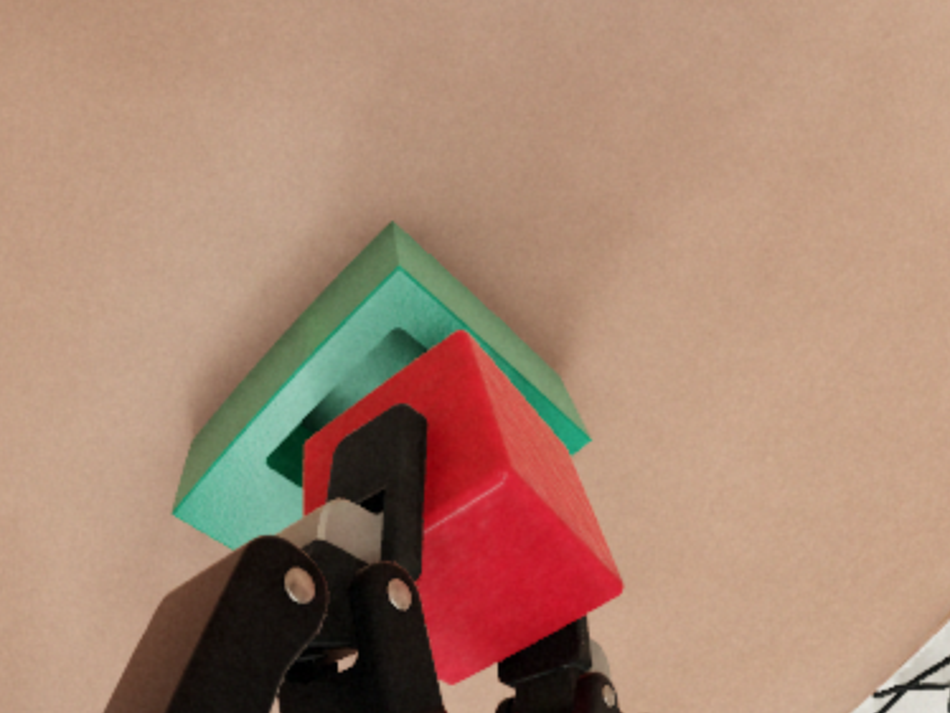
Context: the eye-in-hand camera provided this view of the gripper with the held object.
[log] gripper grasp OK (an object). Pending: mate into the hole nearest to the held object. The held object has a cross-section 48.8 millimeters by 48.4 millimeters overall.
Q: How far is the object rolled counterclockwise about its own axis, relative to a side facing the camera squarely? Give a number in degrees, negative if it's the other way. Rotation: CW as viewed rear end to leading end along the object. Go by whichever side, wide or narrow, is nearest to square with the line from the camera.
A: 27.7
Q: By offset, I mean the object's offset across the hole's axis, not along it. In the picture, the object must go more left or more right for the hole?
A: More left
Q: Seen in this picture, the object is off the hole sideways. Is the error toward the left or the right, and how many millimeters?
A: Toward the right, 10.0 mm
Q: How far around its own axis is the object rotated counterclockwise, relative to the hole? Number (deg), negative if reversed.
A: -7.5
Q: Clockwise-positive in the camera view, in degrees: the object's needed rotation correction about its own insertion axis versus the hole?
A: -7.5°
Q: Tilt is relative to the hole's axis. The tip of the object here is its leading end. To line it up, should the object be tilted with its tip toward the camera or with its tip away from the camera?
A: Tilt it 3.8° with its tip away from the camera.
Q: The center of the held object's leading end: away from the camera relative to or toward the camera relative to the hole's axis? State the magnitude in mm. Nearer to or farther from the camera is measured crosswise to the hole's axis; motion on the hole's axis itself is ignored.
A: toward, 9.2 mm
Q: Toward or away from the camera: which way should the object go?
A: Away from the camera
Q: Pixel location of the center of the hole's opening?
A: [401, 452]
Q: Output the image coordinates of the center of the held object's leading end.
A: [439, 443]
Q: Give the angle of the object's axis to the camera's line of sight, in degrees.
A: 39.7 degrees
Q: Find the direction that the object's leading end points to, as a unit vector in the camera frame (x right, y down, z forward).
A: [-0.21, -0.68, 0.70]
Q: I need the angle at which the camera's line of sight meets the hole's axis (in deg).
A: 36.1 degrees
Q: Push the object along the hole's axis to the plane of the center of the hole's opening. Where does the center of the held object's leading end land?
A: [434, 418]
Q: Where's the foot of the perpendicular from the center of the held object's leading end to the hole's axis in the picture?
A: [404, 478]
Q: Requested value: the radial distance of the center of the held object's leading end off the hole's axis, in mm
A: 13.6 mm
